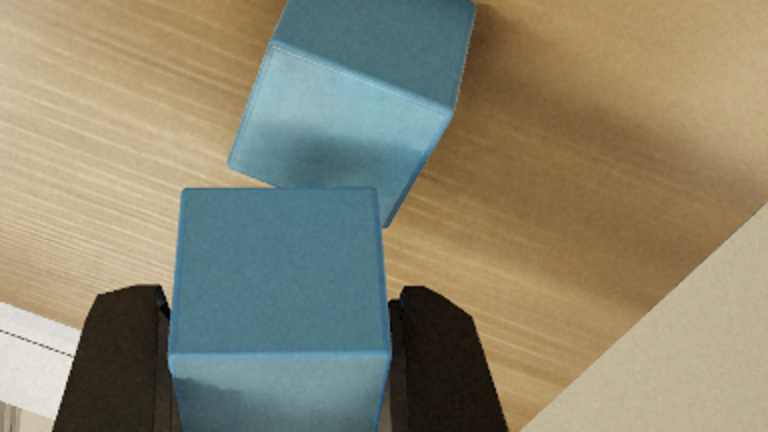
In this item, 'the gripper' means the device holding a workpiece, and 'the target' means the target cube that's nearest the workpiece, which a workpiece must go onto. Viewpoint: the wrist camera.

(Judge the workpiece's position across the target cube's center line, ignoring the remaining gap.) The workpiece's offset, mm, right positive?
-2.8 mm

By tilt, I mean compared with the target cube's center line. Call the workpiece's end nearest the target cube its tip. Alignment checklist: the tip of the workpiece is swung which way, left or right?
left

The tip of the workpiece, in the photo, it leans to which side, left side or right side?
left

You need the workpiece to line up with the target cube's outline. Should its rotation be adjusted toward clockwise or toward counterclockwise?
It should be adjusted toward clockwise.

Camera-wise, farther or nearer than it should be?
Farther
